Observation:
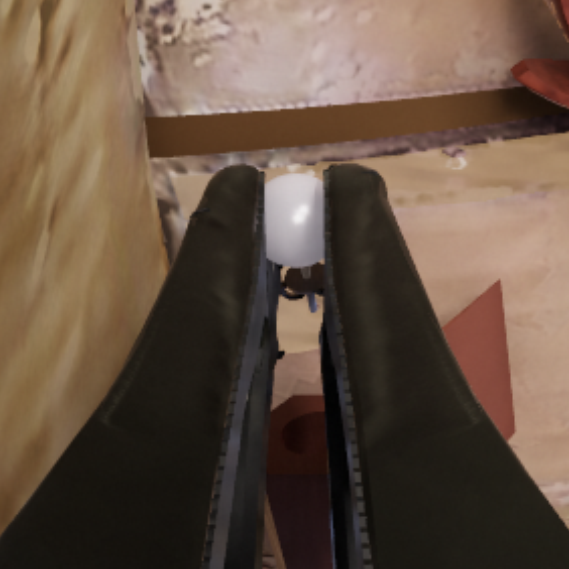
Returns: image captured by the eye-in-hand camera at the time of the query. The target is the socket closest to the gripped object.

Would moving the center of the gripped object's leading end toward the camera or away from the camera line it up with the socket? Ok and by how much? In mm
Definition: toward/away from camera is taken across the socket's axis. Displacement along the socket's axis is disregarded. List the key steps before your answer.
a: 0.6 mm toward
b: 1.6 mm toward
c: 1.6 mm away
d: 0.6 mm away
Leading end at (314, 311), socket at (315, 432)
Gap along the axis ≈ 17.9 mm
Pushed straight in, it lands at (338, 436)
Its miss has a component of 8.2 px toward the camera
Scale that way ≈ 5.16 px/mm
Offset = 8.2 / 5.16 = 1.6 mm
Final answer: c
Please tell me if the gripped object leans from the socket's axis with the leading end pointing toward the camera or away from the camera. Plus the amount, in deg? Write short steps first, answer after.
Leading end at (314, 311)
10 mm back along its center line: (300, 245)
If it were straight, that would be at (298, 231)
The difference has a component of 11.3 px toward the camera
At about 4.41 px/mm, that's 11.3 / 4.41 = 2.6 mm
Its tail end leans asin(2.6 / 10) = 15° that way, so its leading end points away from the camera
Final answer: Away, 15°
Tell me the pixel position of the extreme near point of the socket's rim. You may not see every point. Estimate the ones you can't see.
(319, 454)
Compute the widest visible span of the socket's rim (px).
72 px
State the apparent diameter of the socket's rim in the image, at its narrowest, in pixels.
42 px
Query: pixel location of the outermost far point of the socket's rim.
(311, 412)
